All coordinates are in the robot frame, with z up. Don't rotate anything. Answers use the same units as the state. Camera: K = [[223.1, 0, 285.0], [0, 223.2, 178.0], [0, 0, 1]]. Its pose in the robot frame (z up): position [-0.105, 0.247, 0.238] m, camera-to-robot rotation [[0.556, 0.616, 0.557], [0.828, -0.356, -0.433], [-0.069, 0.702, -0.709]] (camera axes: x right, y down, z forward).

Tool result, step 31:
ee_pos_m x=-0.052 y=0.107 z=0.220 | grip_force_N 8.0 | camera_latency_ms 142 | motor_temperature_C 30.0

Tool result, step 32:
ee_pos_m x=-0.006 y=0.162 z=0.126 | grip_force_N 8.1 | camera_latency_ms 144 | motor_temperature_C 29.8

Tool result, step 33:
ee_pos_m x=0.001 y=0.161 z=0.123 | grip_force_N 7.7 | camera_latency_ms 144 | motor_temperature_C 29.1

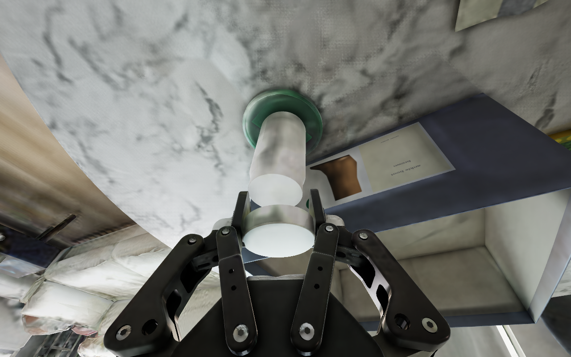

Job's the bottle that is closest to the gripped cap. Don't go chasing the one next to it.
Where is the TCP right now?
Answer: x=0.001 y=0.161 z=0.123

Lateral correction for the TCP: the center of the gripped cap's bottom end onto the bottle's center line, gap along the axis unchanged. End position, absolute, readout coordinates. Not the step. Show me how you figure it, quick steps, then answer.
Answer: Now at x=0.001 y=0.161 z=0.123
Move by x=-0.005 y=-0.004 z=0.000
x: 0.001 - 0.005 = -0.004
y: 0.161 - 0.004 = 0.157
z: 0.123 + 0.000 = 0.123
Final answer: x=-0.004 y=0.157 z=0.123

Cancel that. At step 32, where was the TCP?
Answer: x=-0.006 y=0.162 z=0.126
